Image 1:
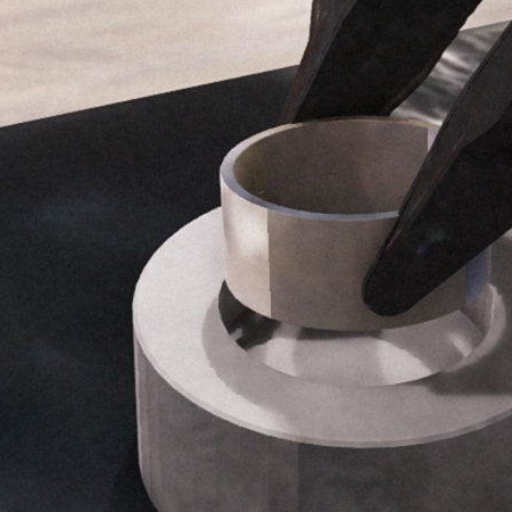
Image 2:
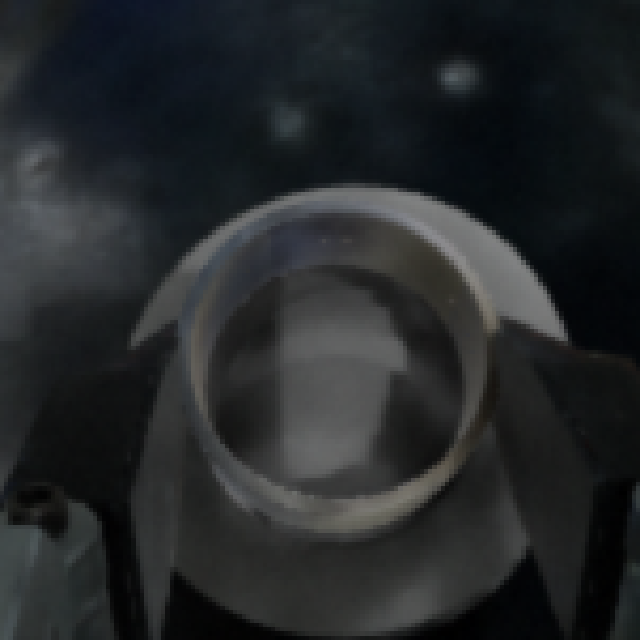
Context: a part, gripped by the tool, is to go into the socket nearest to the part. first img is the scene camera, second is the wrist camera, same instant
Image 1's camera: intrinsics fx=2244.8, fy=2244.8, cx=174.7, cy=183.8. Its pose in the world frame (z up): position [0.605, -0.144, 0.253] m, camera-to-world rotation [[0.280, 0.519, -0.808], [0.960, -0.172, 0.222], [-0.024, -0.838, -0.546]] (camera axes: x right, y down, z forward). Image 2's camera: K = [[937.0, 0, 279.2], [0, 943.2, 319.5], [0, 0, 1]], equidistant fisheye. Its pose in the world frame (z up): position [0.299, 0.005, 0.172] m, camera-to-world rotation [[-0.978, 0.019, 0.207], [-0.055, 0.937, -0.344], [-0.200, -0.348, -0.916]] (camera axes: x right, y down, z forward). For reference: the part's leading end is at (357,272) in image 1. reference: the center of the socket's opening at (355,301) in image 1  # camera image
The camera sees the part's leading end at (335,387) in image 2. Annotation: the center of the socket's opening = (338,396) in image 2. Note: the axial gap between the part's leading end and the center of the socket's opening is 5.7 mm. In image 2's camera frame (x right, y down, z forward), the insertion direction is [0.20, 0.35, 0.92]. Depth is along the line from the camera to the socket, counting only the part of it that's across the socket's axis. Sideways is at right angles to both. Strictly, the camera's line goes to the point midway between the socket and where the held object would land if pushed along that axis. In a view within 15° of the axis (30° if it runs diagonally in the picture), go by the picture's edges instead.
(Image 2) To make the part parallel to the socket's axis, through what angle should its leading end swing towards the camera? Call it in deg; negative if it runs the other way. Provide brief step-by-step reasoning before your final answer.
Leading end at (335,387)
10 mm back along its center line: (337,368)
If it were straight, that would be at (324,367)
The difference has a component of 6.8 px closer to the camera
At about 6.7 px/mm, that's 6.8 / 6.7 = 1.0 mm
Its top leans asin(1.0 / 10) = 6° that way, so its leading end points farther from the camera
So: 6
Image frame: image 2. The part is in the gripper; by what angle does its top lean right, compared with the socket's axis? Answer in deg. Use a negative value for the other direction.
8
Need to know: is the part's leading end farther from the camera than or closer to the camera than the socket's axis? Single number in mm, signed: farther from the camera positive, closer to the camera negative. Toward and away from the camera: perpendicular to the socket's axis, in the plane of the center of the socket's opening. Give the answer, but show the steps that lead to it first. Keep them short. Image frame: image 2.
Image 2: leading end at (335,387), socket at (338,396)
Image 1: leading end at (357,272), socket at (355,301)
Let g be the gap along the axis, d the offset away from image 2's camera, and s the offset to the right in image 2
s ≈ 0.2 mm
In image 2 it looks 1.4 mm out along the axis: 0.31 g + 0.95 d = 1.4
In image 1 it looks 4.8 mm out along the axis: 0.81 g - 0.45 d + 0.38 s = 4.8
Solving: g = 5.6 mm, d = -0.4 mm
So: -0.4
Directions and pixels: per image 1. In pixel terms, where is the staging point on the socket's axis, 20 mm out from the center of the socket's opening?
(358,201)
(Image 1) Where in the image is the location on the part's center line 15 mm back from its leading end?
(355,189)
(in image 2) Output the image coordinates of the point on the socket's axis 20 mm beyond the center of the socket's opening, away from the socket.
(317,356)
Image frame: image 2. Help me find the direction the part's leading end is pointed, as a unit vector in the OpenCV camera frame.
[0.03, 0.33, 0.95]
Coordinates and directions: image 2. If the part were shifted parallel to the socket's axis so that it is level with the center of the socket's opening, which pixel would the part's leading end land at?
(340,397)
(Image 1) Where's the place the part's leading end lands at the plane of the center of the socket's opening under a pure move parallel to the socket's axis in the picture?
(356,299)
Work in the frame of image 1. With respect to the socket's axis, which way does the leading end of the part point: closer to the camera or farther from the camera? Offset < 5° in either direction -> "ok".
Closer
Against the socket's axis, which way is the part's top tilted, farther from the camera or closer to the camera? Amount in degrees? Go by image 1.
Farther, 10°
